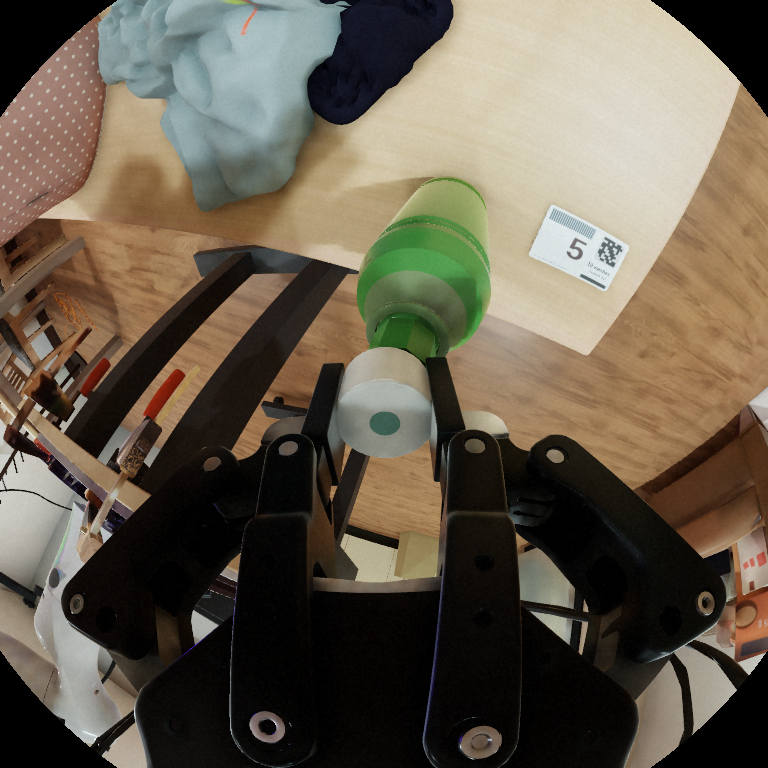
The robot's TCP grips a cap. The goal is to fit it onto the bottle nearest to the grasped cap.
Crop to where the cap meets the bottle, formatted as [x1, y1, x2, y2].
[300, 300, 450, 450]
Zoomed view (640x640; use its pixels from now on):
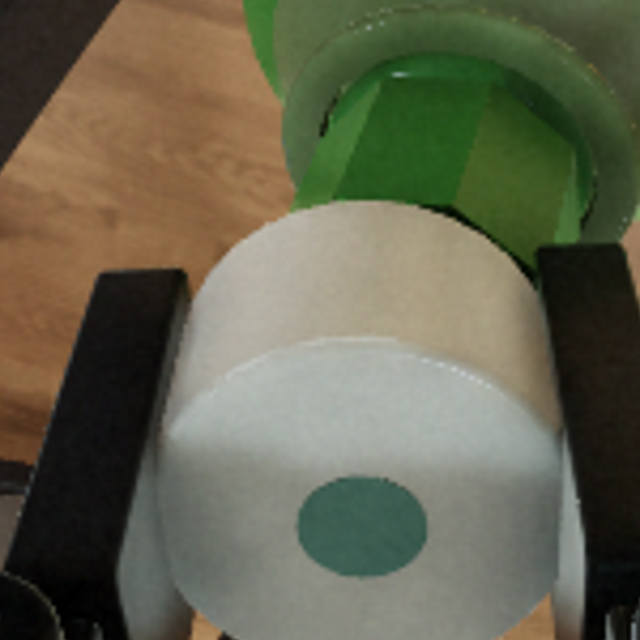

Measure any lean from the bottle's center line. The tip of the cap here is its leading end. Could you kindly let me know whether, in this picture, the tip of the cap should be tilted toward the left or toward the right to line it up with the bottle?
The tip should be tilted toward the right.

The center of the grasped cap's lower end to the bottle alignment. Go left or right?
right

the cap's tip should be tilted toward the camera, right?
yes

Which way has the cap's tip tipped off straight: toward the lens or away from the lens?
Away from the lens, by 17°.

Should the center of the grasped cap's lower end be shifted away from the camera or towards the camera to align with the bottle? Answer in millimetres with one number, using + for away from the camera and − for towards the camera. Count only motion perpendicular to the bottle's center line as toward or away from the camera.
-2.1

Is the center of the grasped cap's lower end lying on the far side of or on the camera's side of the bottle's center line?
far side

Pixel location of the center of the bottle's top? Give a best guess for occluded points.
(409, 311)

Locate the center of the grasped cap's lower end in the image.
(367, 363)

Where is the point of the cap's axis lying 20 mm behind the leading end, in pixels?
(362, 522)

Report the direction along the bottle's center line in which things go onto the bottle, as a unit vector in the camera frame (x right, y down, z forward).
[0.25, -0.71, 0.65]

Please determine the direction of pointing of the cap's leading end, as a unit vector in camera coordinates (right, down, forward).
[0.02, -0.54, 0.84]

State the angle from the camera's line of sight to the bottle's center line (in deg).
47°

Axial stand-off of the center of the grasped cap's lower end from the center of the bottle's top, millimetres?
5.0 mm

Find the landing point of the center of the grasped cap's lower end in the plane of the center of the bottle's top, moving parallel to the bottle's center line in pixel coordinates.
(382, 320)

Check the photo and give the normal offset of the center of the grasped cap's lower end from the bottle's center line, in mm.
2.8 mm

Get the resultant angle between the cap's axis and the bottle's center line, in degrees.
20°
